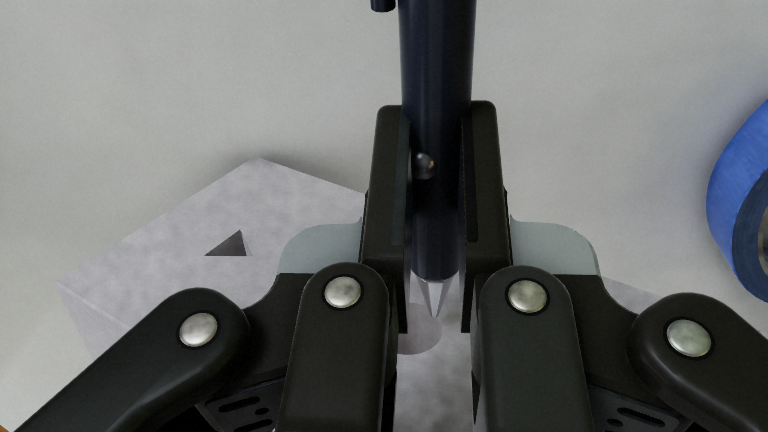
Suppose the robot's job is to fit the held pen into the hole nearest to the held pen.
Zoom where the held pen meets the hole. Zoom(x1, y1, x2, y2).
zoom(280, 140, 570, 430)
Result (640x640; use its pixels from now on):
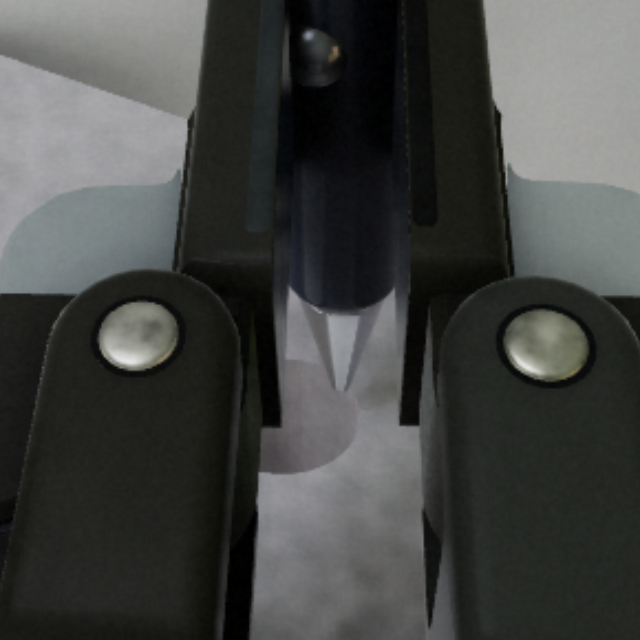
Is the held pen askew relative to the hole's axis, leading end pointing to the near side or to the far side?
far side
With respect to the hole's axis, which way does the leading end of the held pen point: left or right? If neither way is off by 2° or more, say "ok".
ok
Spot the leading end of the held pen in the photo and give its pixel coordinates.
(340, 387)
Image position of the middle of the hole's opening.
(282, 413)
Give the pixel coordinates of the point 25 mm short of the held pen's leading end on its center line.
(341, 238)
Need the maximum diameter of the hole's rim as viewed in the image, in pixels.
155
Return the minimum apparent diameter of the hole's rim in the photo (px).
115
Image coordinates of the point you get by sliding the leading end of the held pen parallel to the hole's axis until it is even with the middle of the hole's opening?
(340, 412)
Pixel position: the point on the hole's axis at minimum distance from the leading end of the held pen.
(281, 388)
